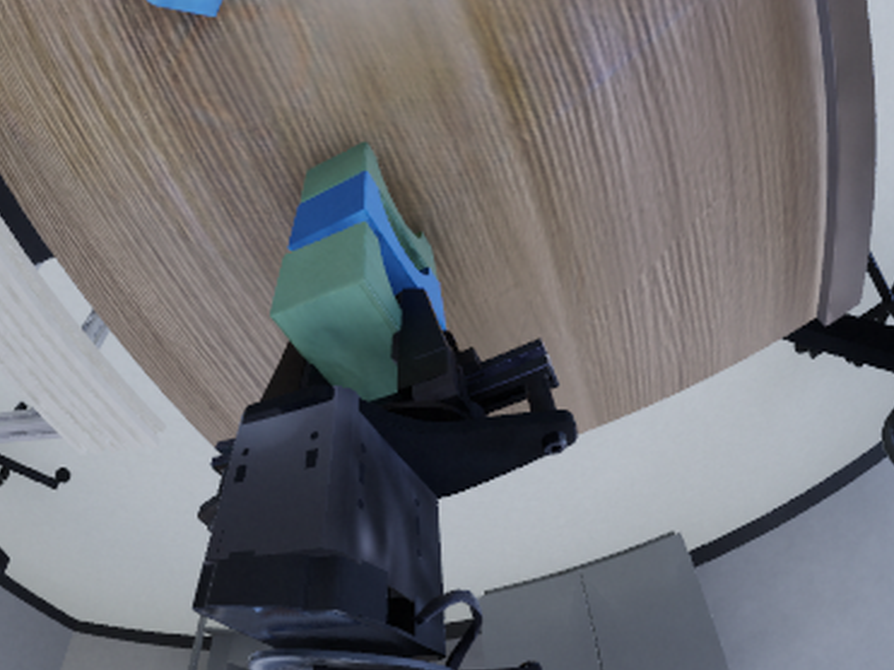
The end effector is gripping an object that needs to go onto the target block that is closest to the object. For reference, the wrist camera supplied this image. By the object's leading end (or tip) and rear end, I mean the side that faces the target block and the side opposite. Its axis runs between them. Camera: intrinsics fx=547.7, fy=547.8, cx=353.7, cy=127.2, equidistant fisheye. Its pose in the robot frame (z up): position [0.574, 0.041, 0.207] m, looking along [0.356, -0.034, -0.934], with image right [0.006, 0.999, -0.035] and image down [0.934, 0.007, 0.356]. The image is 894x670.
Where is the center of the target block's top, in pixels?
[370, 293]
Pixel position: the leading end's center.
[369, 303]
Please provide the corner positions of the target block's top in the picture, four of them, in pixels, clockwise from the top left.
[284, 247], [365, 207], [448, 331], [375, 361]
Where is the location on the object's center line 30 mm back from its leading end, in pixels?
[367, 368]
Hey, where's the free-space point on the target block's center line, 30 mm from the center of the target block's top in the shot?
[369, 354]
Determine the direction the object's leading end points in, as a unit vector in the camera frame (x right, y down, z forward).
[0.04, -0.37, 0.93]
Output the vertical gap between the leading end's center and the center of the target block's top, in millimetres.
3.2 mm
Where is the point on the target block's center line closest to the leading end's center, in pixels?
[370, 299]
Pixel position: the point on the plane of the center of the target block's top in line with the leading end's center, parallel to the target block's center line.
[369, 297]
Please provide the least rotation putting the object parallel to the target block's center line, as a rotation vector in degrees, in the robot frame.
[0, -1, 0]
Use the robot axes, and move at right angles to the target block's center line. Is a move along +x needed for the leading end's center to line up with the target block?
no
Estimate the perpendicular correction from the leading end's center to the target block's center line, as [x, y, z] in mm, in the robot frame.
[-2.1, 0.6, 0.0]
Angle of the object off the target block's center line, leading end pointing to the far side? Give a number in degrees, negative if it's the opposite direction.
-1
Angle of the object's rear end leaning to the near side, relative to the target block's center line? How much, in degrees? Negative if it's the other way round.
-1
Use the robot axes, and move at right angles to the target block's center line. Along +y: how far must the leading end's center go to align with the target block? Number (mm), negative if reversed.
0.6
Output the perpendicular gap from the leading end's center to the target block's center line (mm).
2.2 mm
